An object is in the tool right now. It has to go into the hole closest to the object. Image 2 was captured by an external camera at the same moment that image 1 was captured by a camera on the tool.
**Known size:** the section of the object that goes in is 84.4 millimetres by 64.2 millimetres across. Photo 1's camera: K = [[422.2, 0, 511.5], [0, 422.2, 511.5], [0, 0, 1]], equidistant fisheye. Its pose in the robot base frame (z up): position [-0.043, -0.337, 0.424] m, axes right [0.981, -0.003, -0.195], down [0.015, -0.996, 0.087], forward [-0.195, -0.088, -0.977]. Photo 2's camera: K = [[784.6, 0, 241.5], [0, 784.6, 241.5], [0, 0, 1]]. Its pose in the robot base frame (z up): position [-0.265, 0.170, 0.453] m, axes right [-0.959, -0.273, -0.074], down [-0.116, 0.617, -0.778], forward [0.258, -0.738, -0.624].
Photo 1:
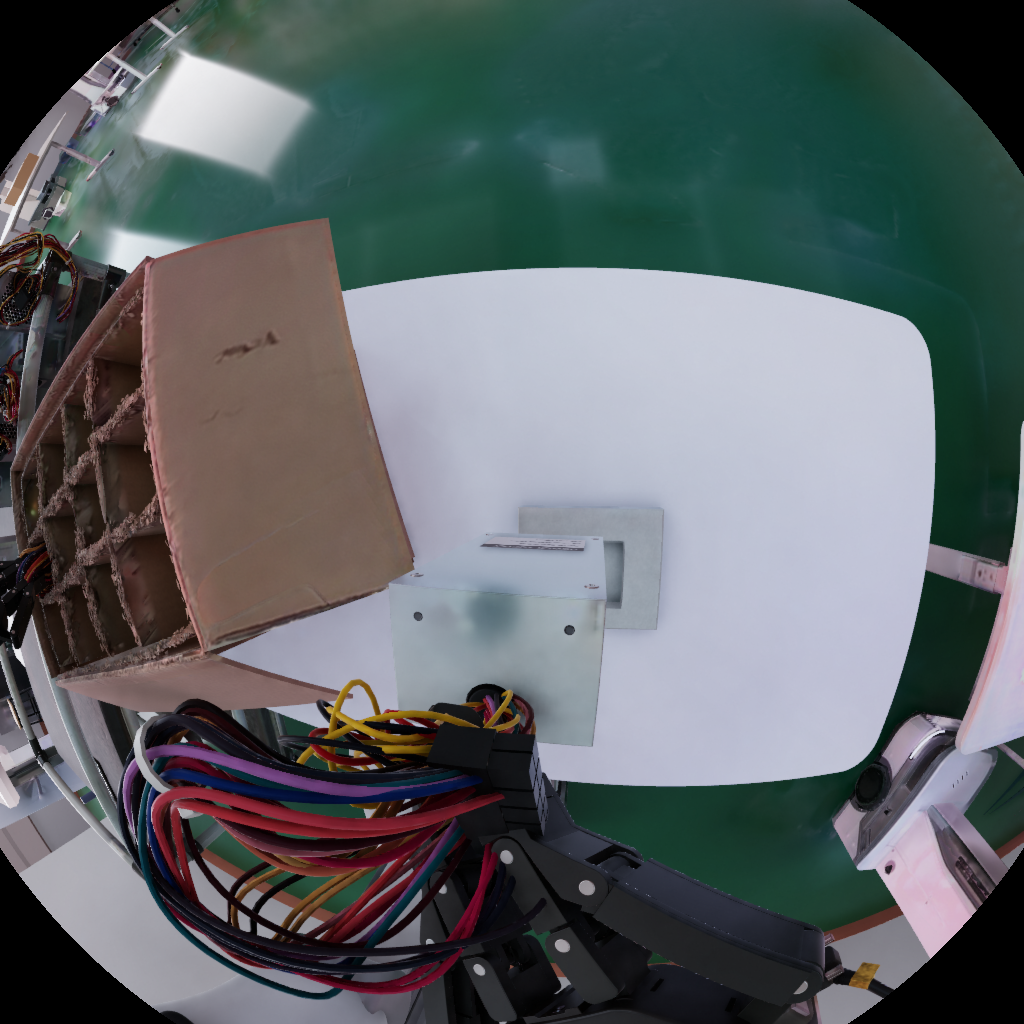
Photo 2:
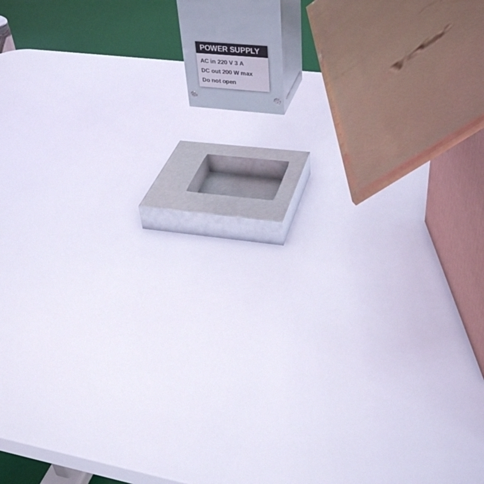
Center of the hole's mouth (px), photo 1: (578, 574)
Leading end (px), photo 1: (542, 578)
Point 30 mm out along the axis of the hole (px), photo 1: (577, 582)
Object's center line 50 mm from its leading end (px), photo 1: (531, 598)
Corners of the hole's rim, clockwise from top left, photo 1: (533, 539), (625, 540), (621, 608), (533, 605)
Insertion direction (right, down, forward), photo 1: [0.20, -0.09, 0.98]
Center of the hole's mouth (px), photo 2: (238, 176)
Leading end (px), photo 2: (246, 92)
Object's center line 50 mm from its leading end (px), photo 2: (243, 38)
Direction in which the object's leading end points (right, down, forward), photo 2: [0.07, 0.78, 0.62]
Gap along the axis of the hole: 103 mm
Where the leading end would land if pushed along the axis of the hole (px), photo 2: (254, 190)
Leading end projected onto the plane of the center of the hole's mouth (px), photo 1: (556, 552)

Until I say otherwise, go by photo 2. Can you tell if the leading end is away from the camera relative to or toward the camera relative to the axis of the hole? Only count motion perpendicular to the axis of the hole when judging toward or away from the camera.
Toward

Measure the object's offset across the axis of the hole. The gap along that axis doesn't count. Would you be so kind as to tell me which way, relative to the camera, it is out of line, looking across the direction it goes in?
Toward the camera

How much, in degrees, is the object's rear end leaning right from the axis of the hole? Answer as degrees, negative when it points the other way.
0

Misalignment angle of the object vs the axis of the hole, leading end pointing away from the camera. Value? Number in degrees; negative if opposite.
0

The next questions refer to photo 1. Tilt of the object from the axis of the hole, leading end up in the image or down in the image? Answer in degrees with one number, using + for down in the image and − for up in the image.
0
